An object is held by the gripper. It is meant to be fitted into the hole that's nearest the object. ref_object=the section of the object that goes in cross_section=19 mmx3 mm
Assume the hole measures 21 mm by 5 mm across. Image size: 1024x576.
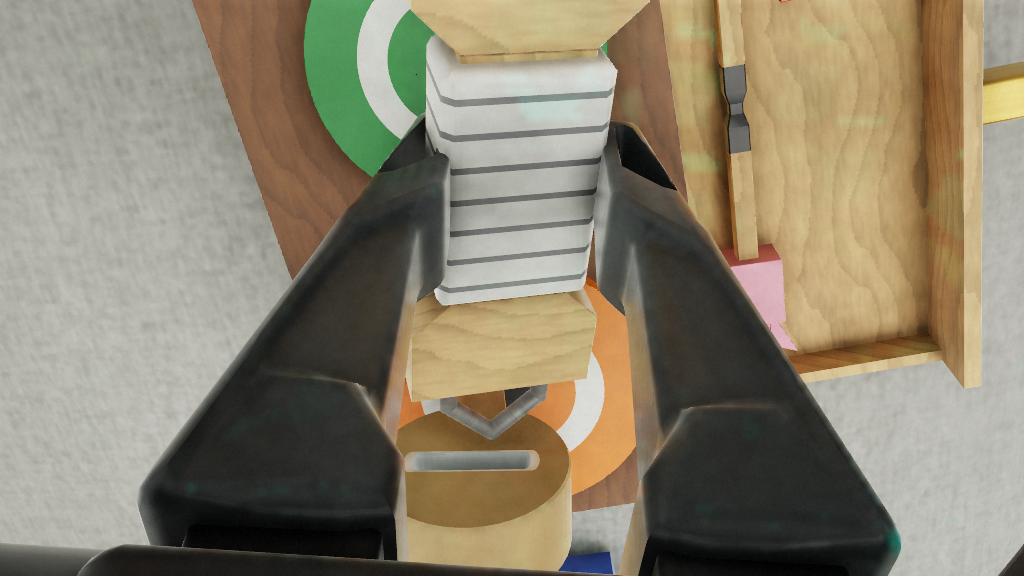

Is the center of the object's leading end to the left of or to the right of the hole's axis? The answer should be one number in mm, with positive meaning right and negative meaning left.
4
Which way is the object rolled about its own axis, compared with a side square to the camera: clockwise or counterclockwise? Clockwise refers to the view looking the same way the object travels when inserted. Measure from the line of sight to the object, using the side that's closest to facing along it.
Counterclockwise
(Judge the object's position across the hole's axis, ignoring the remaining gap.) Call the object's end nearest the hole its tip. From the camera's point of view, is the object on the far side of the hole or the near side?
The far side
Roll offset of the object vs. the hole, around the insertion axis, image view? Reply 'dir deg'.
ccw 16
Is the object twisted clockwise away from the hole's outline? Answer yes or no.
No
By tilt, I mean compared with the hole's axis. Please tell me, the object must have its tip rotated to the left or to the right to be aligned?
To the right.
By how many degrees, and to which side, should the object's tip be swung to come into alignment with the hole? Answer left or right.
5 degrees, right
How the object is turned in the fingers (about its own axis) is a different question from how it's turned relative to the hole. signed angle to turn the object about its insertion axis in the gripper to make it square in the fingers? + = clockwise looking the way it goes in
+16°
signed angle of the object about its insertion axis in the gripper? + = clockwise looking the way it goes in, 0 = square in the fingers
-16°
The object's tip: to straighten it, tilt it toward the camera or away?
Toward, by 13°.
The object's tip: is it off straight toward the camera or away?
Away, by 13°.
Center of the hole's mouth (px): (471, 460)
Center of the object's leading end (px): (490, 436)
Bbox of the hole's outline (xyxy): [411, 451, 530, 470]
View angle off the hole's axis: 53°
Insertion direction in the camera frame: [0.04, 0.89, 0.45]
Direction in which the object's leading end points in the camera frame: [-0.07, 0.77, 0.63]
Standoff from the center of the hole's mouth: 2 mm
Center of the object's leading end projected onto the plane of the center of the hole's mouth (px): (491, 446)
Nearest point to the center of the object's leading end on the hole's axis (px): (470, 450)
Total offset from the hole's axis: 5 mm
